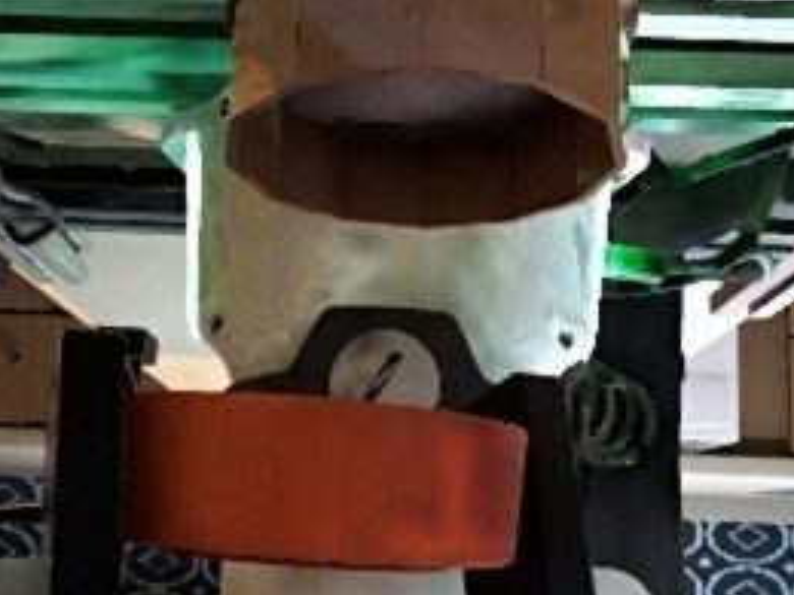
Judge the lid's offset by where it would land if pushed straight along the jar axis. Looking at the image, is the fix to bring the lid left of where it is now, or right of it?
The fix is to bring it right.
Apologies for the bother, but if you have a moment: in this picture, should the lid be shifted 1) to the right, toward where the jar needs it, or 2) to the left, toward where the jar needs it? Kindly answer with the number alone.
1
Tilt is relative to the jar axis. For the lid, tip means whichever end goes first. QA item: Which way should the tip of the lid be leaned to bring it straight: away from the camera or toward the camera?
The tip should be leaned 2° away from the camera.
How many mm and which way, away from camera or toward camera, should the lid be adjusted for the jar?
12.4 mm toward the camera.
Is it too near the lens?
No
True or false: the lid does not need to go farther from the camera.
True
